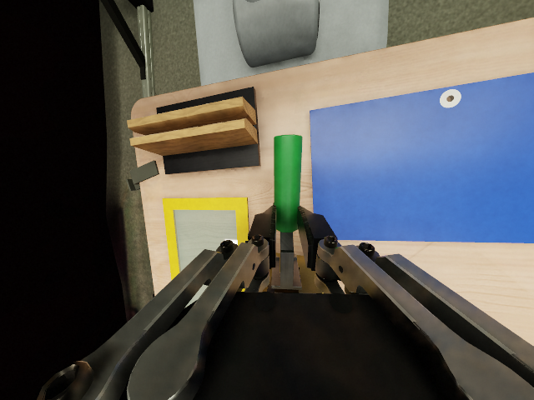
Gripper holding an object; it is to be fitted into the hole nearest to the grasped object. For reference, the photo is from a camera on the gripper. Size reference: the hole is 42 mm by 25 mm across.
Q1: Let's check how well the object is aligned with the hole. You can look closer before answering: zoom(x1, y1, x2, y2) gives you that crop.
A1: zoom(160, 100, 450, 390)
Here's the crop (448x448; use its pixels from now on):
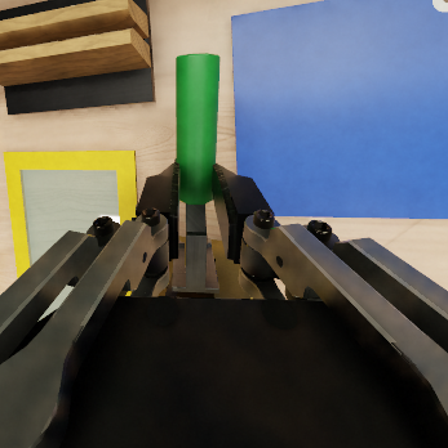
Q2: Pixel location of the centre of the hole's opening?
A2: (193, 275)
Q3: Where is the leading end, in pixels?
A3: (193, 264)
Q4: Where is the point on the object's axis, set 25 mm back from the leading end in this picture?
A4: (194, 227)
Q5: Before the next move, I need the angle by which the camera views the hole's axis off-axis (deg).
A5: 56
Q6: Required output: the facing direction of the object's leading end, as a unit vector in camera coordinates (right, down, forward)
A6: [0.01, 0.97, 0.26]
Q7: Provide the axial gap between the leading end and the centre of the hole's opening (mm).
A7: 7
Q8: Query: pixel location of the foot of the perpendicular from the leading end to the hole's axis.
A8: (193, 264)
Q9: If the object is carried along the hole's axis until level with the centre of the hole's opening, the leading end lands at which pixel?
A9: (193, 274)
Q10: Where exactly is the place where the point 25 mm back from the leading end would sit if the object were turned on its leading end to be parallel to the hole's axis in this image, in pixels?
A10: (194, 224)
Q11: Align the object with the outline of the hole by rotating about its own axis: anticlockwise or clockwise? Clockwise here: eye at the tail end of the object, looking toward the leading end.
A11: clockwise
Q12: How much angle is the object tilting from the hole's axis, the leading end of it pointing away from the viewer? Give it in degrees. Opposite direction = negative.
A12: 8
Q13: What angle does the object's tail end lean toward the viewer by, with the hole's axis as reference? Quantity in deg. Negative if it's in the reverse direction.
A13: 8
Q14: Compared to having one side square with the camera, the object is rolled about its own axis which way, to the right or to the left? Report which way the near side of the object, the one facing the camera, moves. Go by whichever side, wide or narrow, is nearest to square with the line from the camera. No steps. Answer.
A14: right
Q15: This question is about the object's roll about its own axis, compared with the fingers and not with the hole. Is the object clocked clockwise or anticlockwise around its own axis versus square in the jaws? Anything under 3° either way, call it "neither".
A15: neither
